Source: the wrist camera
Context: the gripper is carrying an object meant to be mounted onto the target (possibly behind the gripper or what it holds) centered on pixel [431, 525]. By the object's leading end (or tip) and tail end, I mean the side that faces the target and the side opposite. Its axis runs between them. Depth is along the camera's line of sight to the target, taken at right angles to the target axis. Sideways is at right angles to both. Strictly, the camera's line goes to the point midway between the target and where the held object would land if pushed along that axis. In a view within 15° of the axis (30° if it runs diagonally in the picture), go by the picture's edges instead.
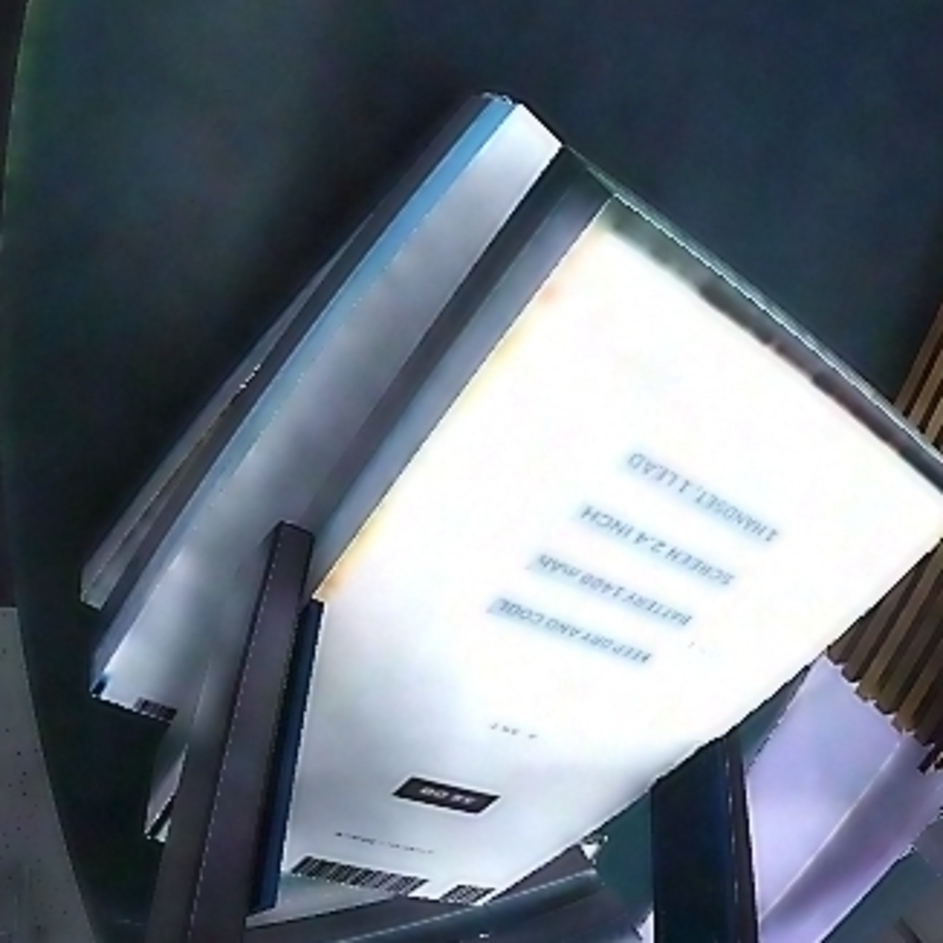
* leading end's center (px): [499, 615]
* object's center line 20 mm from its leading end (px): [515, 697]
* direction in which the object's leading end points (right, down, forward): [-0.15, -0.56, 0.82]
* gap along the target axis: 27.7 mm
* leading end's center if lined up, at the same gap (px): [477, 606]
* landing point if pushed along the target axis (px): [451, 535]
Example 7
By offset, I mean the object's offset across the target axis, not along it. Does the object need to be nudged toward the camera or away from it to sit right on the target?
Toward it
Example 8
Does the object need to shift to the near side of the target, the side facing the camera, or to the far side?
near
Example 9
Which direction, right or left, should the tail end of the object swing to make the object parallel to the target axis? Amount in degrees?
right, 14 degrees
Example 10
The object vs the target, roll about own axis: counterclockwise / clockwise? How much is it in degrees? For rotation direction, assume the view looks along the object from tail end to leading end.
counterclockwise, 8 degrees
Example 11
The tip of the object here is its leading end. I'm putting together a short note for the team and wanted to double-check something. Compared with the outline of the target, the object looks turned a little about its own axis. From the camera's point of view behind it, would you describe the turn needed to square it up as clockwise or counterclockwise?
Clockwise
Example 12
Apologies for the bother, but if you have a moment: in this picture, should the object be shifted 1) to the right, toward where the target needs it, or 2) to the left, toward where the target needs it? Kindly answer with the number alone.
2
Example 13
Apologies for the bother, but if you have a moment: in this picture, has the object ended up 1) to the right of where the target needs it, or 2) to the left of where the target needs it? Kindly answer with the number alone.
1
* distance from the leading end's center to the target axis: 5.7 mm
